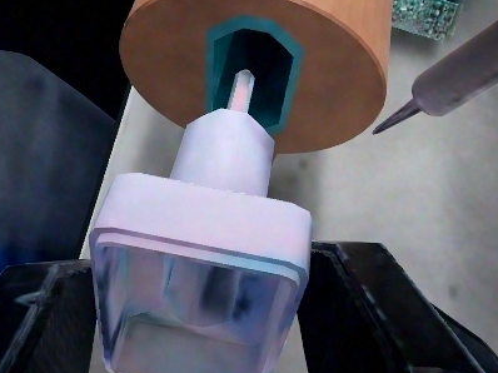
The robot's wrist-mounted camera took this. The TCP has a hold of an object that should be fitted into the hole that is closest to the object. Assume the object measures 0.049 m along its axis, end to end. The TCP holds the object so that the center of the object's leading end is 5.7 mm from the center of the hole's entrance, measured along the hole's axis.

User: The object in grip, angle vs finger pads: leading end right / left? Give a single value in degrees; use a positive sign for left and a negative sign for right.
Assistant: -13

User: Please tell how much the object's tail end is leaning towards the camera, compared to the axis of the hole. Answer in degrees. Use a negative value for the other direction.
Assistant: 13
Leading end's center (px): (240, 107)
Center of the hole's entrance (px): (249, 85)
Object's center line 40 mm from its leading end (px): (200, 281)
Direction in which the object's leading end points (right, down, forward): [0.13, -0.65, 0.75]
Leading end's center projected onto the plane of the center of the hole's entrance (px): (245, 86)
